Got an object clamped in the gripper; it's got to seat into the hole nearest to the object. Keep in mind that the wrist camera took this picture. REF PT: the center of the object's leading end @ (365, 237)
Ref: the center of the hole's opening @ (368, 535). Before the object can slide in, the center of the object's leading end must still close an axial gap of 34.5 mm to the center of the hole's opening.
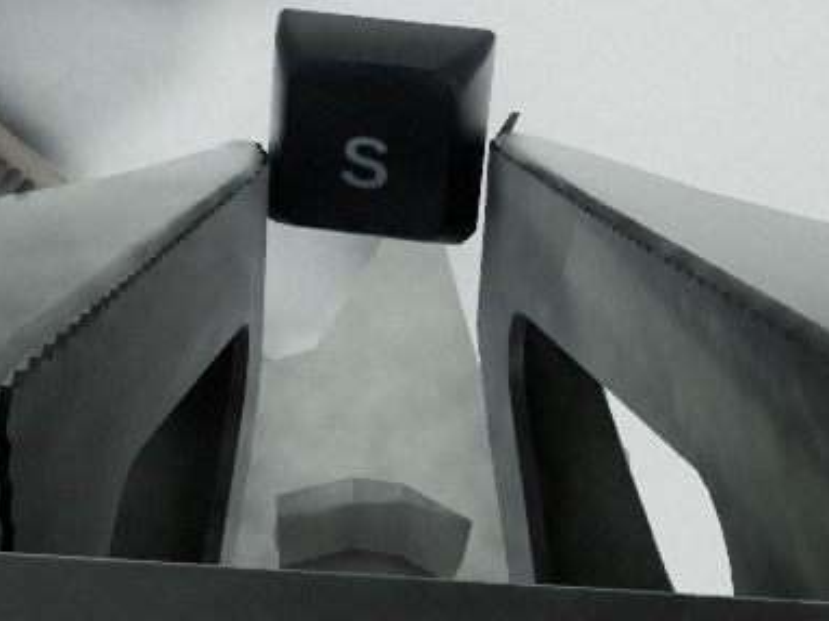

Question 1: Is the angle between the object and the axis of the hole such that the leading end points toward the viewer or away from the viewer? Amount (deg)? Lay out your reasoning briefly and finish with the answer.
If it were straight, the object would be seen about 50° from end-on
It's seen about 65° from end-on
Its rear end leans 65 - 50 = 15° away from the viewer, so its leading end points toward the viewer
Answer: 15 degrees toward

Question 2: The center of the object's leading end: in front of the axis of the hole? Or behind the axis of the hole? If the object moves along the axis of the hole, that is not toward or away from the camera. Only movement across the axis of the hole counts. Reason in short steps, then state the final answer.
Leading end at (365, 237), hole at (368, 535)
Gap along the axis ≈ 34.5 mm
Pushed straight in, it lands at (363, 517)
Its miss has a component of 18.1 px away from the viewer
Scale that way ≈ 9.05 px/mm
Offset = 18.1 / 9.05 = 2.0 mm
Answer: Behind

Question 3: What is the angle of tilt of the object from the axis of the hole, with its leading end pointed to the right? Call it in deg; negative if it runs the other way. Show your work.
Leading end at (365, 237)
10 mm back along its center line: (374, 123)
If it were straight, that would be at (366, 137)
The difference has a component of 8.2 px to the right
At about 12.53 px/mm, that's 8.2 / 12.53 = 0.7 mm
Its rear end leans asin(0.7 / 10) = 4° that way, so its leading end points to the left
Answer: -4
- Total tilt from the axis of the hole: 15 degrees
